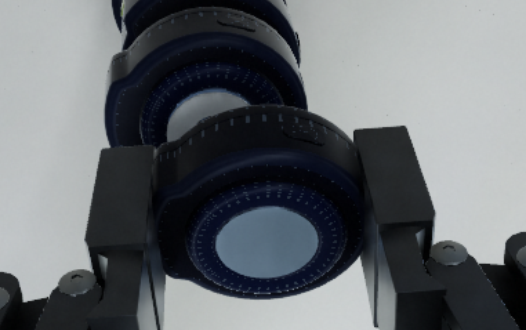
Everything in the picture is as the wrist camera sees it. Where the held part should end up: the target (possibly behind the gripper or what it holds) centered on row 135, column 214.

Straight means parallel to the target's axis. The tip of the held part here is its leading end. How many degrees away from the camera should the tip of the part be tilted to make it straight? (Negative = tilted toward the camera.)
9°

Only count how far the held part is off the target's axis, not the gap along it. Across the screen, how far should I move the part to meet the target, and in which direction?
5.0 mm to the left

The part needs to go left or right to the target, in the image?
Left

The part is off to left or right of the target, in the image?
Right

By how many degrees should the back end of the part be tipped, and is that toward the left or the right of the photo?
3°, toward the right.

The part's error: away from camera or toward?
Away from the camera.

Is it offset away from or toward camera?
Away

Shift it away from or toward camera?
Toward
